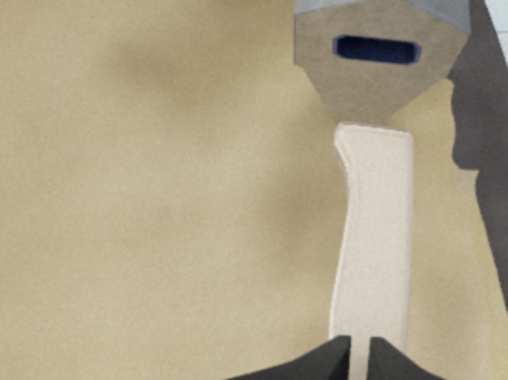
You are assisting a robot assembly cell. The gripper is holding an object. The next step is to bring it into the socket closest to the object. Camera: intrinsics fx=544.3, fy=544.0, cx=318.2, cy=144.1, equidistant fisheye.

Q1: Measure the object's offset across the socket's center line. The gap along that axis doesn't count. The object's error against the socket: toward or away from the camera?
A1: Toward
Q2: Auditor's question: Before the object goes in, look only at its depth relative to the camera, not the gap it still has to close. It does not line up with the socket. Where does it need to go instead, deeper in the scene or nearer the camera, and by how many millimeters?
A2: Deeper in the scene, 3 mm
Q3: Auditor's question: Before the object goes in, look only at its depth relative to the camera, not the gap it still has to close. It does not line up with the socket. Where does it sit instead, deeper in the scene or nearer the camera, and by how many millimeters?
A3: Nearer the camera, 3 mm
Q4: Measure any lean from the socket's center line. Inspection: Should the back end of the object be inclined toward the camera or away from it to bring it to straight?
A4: The back end should be inclined 7° away from the camera.
